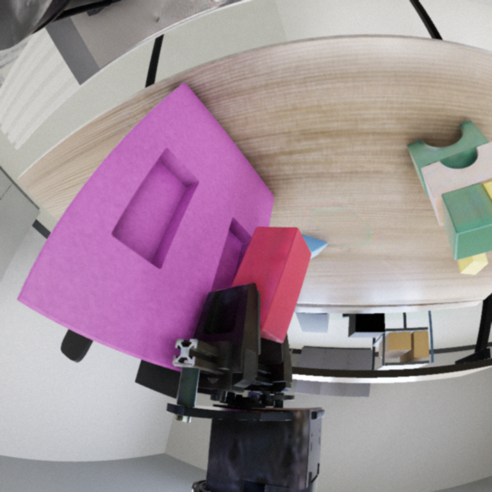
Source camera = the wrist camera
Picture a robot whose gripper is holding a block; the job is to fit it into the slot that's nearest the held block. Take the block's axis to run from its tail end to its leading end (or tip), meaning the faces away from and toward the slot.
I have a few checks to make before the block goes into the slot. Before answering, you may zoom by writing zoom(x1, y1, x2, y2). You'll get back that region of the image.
zoom(100, 170, 330, 400)
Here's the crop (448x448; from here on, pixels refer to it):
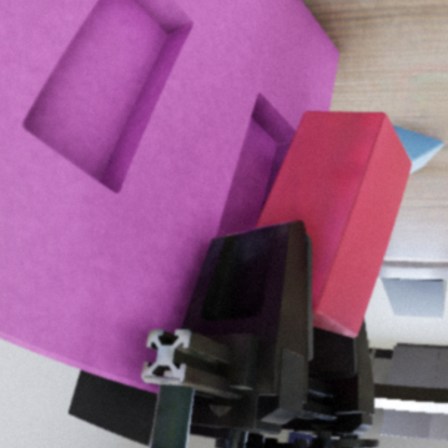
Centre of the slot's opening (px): (263, 187)
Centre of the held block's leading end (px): (291, 214)
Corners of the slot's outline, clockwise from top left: (258, 91), (302, 138), (269, 289), (210, 254)
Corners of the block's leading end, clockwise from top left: (303, 109), (339, 157), (278, 315), (227, 286)
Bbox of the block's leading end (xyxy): [227, 109, 339, 315]
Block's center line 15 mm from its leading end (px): (331, 220)
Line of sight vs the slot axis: 53°
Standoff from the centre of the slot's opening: 11 mm
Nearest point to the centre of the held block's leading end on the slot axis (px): (290, 183)
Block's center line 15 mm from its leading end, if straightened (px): (332, 209)
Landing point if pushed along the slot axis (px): (263, 216)
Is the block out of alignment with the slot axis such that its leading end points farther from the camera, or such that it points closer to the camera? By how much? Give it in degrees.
2° farther
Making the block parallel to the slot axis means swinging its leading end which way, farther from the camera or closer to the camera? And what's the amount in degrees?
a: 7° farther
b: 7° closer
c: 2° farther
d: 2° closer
d
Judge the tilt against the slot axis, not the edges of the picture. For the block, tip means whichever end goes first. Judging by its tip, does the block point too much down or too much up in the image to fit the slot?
up
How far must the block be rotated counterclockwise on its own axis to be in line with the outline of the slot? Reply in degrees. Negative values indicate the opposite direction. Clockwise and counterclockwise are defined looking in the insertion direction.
0
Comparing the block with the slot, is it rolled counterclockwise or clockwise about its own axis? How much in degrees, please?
0°
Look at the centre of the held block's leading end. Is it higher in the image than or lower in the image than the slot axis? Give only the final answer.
Lower
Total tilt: 13°
